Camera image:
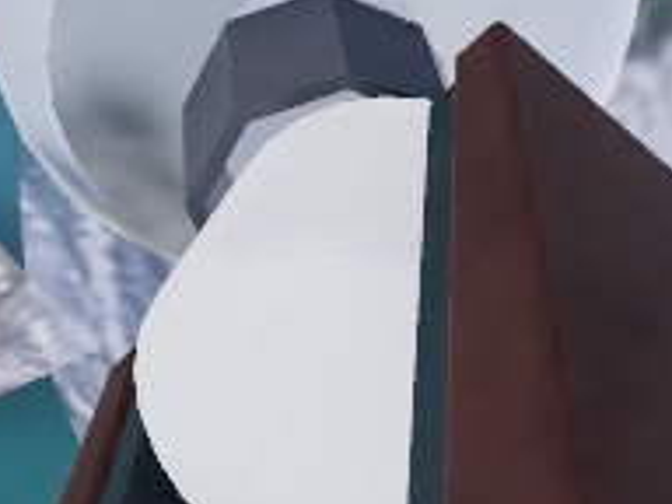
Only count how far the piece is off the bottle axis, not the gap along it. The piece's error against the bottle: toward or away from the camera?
Away

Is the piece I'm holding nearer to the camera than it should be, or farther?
It's farther than it should be.

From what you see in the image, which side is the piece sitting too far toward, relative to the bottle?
The right

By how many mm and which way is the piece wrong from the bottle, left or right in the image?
3.9 mm right

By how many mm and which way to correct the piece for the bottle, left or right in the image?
3.9 mm left

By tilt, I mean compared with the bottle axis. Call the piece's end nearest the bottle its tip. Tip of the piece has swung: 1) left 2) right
2

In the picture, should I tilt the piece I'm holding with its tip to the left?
Yes

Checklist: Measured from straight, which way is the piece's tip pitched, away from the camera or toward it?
The tip is pitched 7° away from the camera.
